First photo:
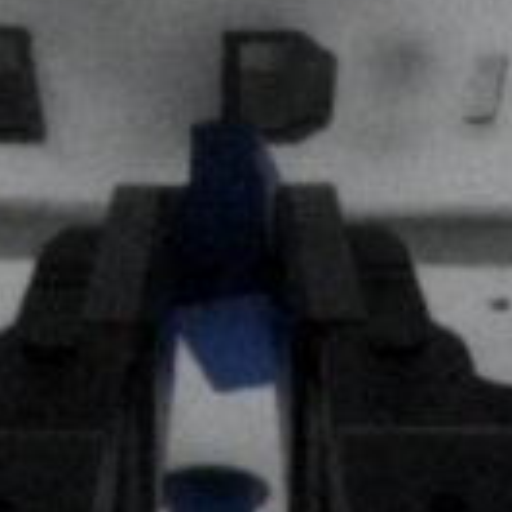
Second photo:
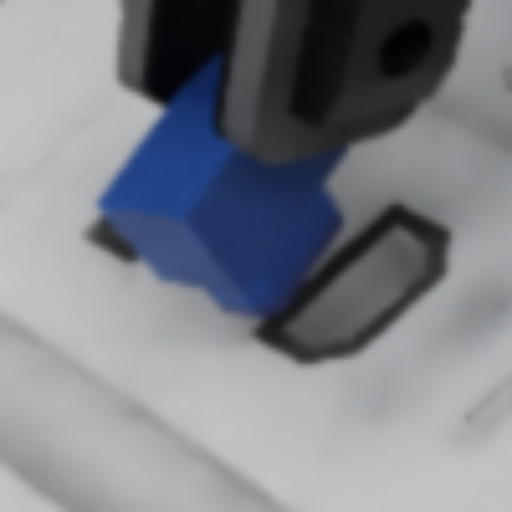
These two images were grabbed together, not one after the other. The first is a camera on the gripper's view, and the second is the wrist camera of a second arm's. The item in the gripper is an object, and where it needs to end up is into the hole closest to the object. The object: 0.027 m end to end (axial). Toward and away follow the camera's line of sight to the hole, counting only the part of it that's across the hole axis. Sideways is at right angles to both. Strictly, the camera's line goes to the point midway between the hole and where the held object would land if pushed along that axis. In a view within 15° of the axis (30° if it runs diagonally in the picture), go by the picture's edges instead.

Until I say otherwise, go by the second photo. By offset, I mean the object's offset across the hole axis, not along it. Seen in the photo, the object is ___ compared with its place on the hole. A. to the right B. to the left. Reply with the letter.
B
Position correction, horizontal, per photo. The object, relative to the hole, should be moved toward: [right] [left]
Right
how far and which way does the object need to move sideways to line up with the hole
5.0 mm right
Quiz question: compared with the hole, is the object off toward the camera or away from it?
Away from it
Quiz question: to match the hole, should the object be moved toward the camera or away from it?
Toward it
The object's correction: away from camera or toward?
Toward the camera.
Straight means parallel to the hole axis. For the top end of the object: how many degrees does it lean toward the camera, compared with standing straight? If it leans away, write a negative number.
+2°
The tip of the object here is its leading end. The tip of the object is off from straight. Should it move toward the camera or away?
toward
